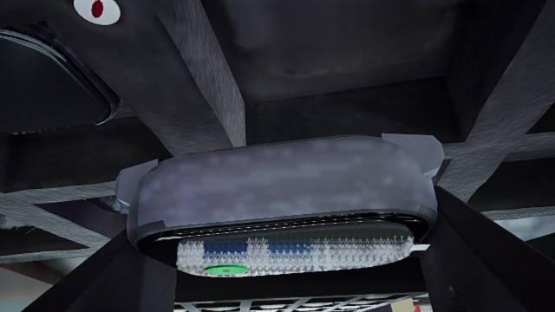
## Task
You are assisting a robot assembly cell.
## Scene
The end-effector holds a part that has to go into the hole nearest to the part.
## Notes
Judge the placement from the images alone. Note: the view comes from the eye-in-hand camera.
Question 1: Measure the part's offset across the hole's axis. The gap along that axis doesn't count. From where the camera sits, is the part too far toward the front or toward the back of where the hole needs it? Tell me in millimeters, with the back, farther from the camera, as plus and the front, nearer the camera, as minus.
-2.9 mm
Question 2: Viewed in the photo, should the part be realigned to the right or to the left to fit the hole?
Right
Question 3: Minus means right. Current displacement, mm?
15.0 mm
